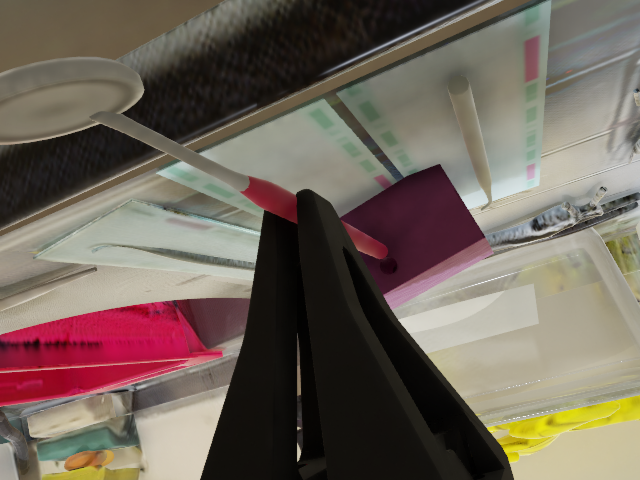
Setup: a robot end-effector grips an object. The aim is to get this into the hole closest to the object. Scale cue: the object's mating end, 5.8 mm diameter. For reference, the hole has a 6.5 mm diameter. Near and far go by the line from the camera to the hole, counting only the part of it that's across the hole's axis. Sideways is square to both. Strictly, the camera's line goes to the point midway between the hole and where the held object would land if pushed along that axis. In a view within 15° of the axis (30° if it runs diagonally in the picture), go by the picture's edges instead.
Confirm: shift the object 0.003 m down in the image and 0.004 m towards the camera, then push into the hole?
Yes. It's already straight, so go ahead.
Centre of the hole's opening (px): [388, 265]
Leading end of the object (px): [381, 251]
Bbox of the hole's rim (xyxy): [379, 256, 397, 274]
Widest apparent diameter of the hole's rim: 18 px
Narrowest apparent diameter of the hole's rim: 17 px
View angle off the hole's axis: 15.6°
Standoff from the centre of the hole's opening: 0.002 m
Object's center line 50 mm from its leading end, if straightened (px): [333, 227]
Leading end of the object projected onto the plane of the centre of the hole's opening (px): [382, 252]
